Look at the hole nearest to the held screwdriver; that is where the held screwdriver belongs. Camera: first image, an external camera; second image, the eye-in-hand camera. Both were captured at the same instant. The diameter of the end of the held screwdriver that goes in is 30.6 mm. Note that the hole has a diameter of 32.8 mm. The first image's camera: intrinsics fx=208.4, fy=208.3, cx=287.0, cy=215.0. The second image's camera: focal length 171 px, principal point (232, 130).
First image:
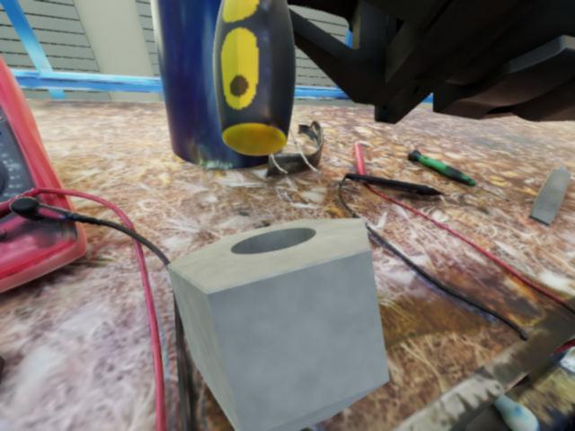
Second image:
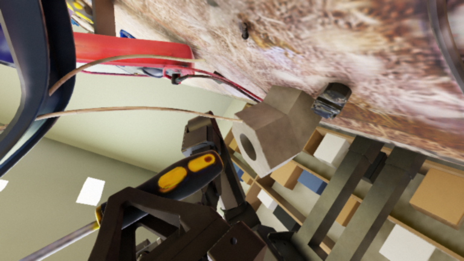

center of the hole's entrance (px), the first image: (273, 239)
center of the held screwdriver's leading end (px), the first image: (255, 149)
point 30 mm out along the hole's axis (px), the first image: (257, 160)
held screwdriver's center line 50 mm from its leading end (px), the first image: (256, 31)
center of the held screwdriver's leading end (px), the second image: (218, 159)
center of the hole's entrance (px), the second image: (247, 147)
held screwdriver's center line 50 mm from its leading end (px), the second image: (170, 185)
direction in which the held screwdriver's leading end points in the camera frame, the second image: [0.77, -0.34, 0.54]
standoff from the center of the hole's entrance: 35 mm
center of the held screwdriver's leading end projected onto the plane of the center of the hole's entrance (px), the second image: (247, 144)
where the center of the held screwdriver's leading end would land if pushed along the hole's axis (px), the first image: (273, 237)
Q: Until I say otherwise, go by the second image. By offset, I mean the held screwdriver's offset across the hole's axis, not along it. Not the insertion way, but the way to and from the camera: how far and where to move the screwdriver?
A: 3 mm farther from the camera
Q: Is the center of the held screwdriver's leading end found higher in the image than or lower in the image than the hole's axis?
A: higher
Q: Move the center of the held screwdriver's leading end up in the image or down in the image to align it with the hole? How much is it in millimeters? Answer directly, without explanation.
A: down, 2 mm
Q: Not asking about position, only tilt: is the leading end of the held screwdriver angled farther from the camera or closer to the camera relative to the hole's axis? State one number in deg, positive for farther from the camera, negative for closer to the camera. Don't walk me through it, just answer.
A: 17
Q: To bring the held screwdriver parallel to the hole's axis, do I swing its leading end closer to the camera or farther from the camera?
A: closer
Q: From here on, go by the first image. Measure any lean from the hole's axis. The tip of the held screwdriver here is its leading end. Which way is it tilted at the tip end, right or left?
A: left
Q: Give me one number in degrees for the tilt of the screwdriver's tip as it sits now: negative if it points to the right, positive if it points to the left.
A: +11°
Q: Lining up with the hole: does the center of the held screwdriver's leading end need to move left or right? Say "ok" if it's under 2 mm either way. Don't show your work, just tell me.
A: ok
